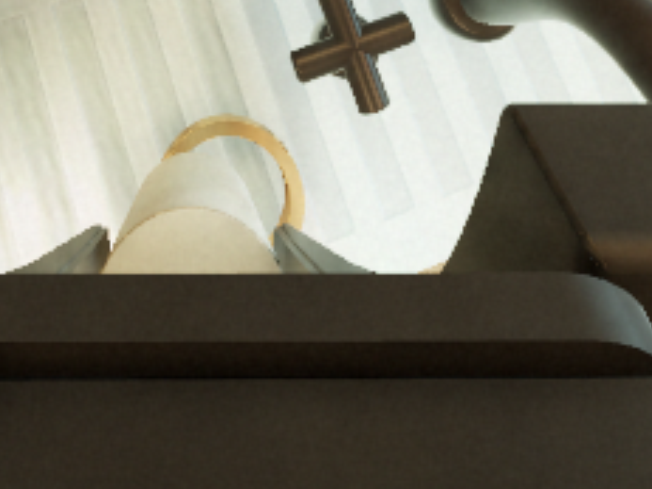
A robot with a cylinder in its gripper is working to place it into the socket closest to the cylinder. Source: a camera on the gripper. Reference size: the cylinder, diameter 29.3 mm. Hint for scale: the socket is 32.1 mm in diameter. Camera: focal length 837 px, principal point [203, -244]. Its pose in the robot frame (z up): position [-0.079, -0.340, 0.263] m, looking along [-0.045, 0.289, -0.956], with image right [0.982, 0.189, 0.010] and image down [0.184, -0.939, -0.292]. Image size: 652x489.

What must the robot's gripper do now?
Tilt the cylinder's rear end 3° toward the bottom of the picture, pivoting on its leading end. Shift the cylinder 9.6 mm right. Then push it straight in.

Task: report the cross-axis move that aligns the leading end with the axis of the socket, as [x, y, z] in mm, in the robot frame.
[9.6, 1.2, 0.0]

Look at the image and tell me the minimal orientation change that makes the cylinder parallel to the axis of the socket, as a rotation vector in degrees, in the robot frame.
[3, 1, 0]

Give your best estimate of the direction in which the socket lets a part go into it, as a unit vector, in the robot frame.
[0.00, 0.00, -1.00]

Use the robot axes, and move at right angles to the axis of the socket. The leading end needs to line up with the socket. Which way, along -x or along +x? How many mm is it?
9.6 mm +x

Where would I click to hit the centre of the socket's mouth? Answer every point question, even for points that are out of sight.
[229, 202]

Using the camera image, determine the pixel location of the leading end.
[192, 218]

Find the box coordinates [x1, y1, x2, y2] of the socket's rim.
[168, 136, 290, 271]

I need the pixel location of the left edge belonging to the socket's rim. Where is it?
[167, 202]

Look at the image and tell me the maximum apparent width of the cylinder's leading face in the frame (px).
137

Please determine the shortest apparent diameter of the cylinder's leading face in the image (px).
120

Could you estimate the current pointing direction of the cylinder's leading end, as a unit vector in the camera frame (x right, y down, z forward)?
[-0.01, 0.35, 0.94]

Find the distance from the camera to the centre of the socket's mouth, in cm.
25.2 cm

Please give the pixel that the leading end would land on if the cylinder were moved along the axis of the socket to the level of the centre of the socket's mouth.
[193, 199]

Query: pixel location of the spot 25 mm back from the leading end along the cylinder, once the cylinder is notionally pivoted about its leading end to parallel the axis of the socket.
[192, 245]
